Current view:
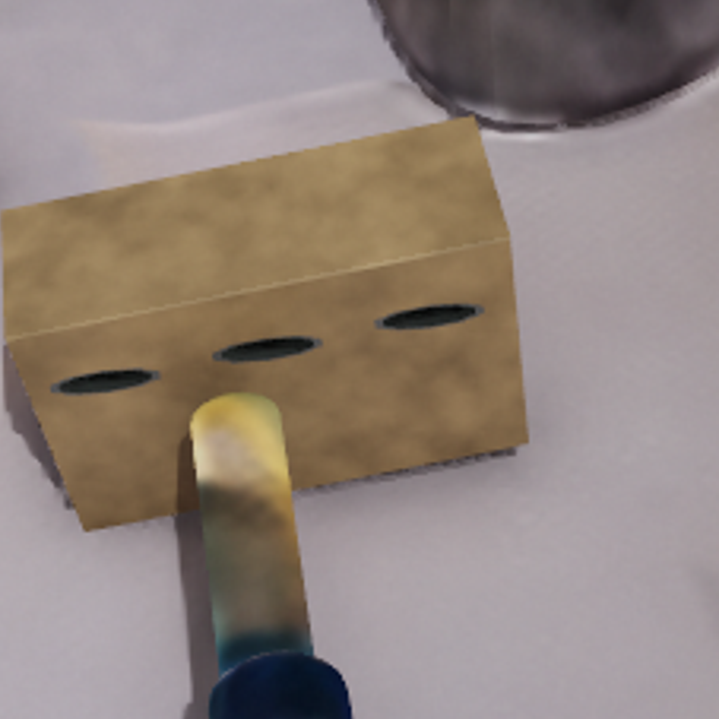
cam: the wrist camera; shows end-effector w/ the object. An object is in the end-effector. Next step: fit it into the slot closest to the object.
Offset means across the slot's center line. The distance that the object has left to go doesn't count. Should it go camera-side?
Yes.

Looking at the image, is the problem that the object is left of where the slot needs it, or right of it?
It's left of it.

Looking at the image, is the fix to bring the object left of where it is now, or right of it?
The fix is to bring it right.
